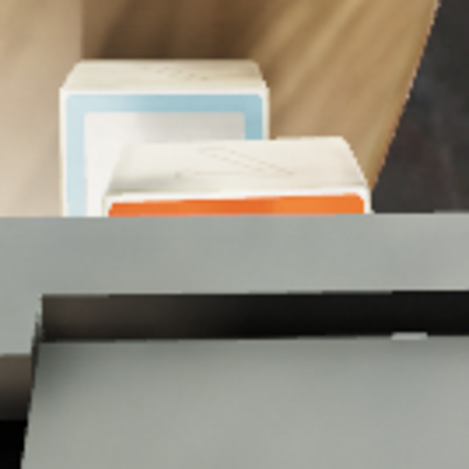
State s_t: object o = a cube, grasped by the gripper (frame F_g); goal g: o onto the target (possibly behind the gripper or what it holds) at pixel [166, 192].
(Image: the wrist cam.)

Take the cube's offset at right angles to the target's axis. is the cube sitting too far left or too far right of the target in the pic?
too far right
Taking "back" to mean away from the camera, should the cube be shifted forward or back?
forward
